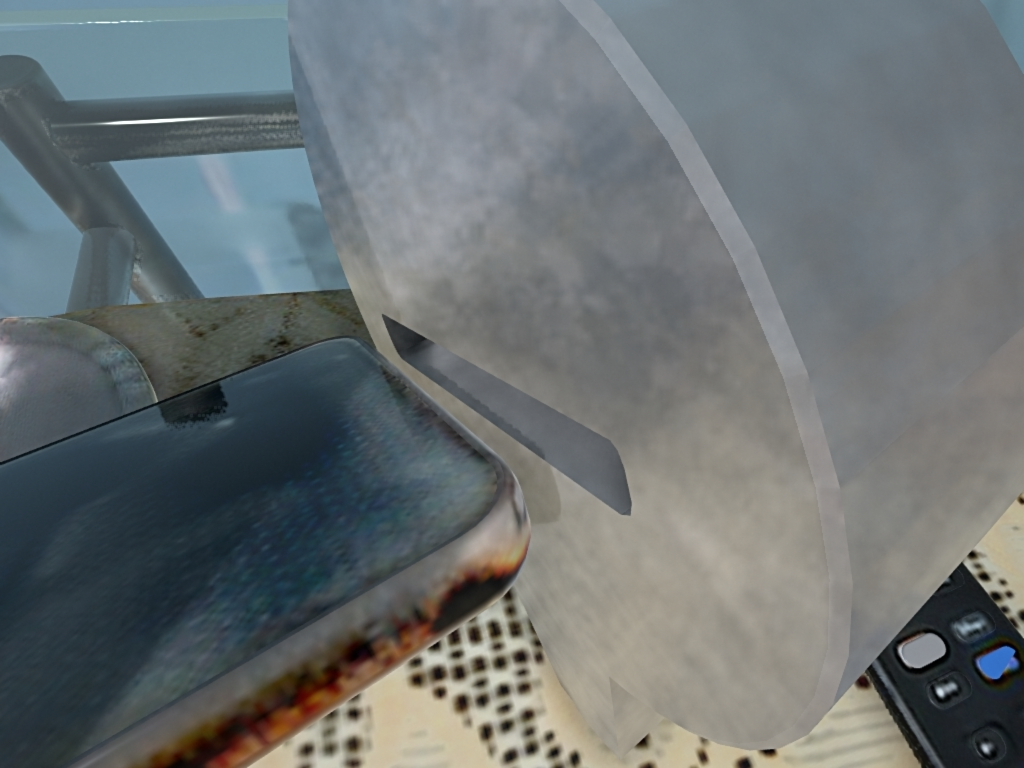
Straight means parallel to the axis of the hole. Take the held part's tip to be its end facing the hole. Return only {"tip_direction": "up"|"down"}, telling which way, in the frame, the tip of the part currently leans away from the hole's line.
{"tip_direction": "down"}
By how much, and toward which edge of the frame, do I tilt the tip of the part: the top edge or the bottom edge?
3° toward the top edge
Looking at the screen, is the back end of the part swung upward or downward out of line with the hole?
upward
